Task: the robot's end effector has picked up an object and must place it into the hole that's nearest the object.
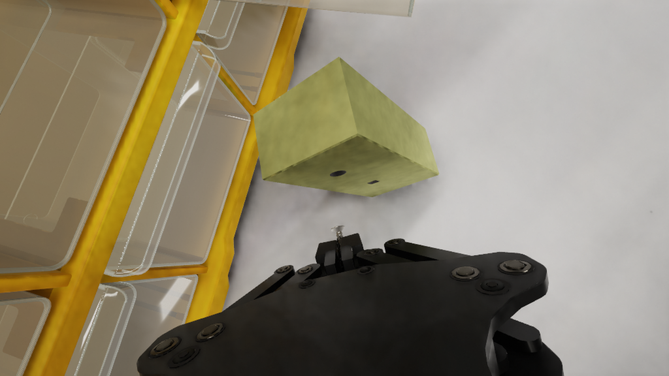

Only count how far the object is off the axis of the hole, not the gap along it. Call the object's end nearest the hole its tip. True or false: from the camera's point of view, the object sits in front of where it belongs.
True
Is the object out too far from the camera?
No
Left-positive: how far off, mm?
6 mm
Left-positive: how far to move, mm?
-6 mm
